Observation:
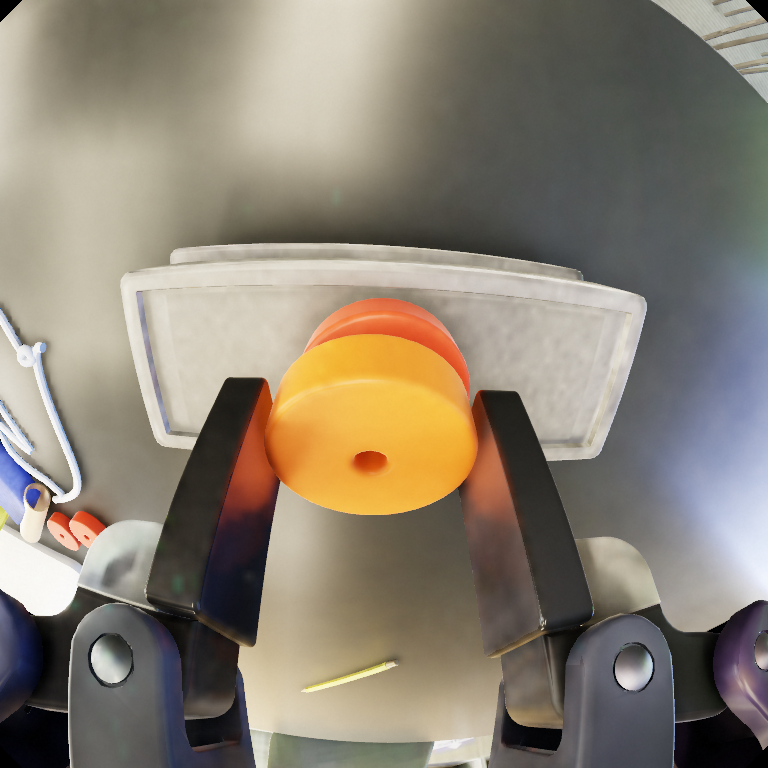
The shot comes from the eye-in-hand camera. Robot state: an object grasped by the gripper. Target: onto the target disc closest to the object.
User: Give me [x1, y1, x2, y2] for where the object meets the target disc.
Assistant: [230, 220, 610, 600]
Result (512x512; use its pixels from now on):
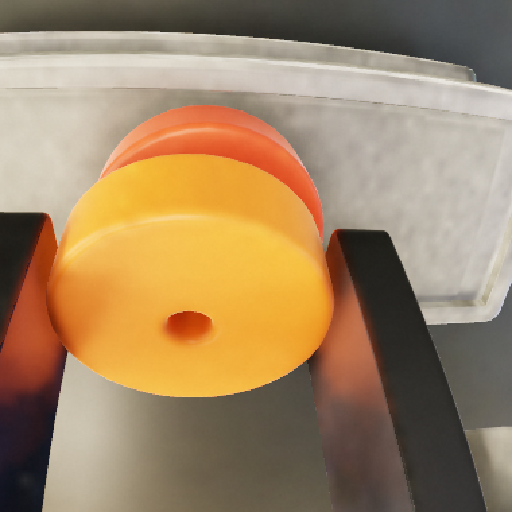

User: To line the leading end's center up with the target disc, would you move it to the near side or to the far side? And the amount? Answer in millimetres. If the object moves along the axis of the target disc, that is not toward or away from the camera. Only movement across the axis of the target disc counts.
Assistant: near side, 0.3 mm
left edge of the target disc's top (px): (84, 242)
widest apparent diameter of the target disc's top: 241 px
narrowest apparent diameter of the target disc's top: 210 px
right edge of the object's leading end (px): (317, 260)
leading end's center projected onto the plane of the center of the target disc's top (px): (191, 245)
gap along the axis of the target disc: 3.9 mm
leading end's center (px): (191, 259)

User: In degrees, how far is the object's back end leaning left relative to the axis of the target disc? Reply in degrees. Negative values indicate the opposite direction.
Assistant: 0
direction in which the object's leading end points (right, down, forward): [-0.01, -0.64, 0.77]
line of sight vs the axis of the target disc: 30°
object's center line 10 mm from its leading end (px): (189, 319)

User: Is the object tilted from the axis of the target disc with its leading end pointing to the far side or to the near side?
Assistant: near side

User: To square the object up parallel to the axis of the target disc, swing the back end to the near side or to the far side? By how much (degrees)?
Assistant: near side, 13°
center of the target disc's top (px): (205, 243)
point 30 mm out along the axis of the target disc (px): (208, 410)
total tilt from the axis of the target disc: 13°
